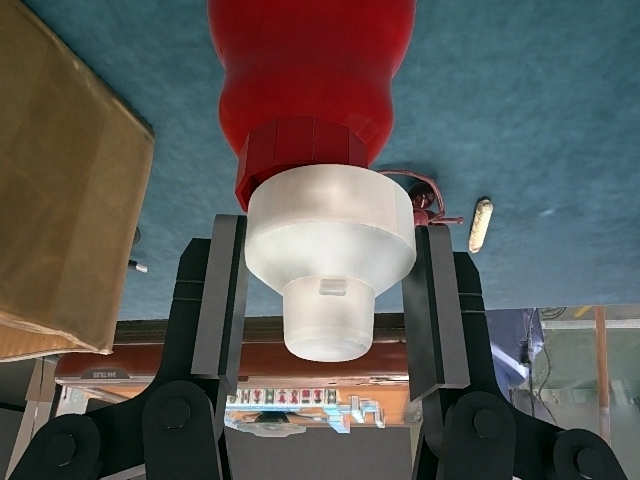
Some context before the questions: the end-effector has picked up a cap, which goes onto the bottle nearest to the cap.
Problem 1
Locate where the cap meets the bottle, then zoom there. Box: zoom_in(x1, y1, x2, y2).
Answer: zoom_in(140, 80, 490, 430)
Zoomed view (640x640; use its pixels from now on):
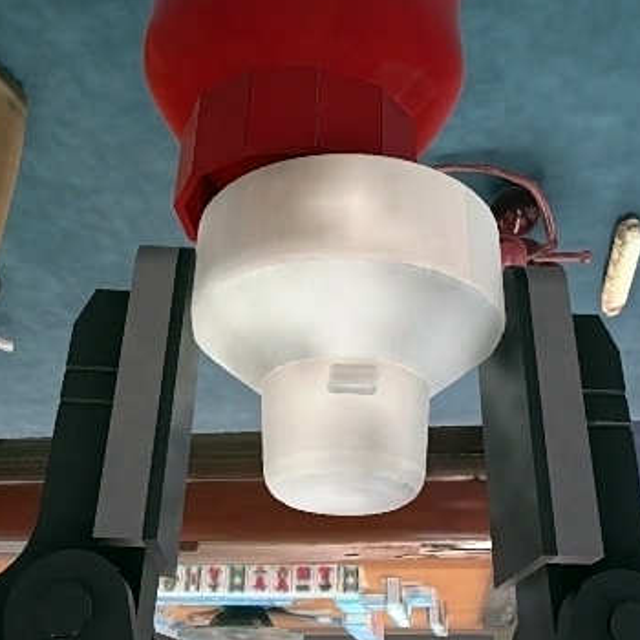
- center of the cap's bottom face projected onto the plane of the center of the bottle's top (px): [348, 211]

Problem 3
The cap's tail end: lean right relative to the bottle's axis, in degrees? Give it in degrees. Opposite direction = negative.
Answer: 0.0

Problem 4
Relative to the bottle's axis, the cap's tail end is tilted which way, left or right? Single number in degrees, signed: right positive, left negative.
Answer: 0.0

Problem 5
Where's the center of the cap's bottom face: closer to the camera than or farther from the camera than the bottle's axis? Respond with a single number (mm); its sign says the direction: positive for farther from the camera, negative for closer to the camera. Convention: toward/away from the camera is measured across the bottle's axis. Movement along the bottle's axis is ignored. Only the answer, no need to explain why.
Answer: -2.6

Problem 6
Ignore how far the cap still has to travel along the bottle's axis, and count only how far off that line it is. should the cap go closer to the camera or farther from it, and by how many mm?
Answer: farther from the camera, 2.6 mm
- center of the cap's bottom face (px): [347, 242]
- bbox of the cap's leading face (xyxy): [199, 151, 496, 310]
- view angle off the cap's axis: 58.3°
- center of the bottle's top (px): [297, 219]

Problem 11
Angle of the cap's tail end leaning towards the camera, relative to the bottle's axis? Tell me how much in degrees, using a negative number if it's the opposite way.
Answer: 1.1

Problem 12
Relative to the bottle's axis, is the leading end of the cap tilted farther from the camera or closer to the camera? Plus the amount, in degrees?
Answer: farther, 1.1°
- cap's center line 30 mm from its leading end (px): [344, 449]
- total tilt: 1.1°
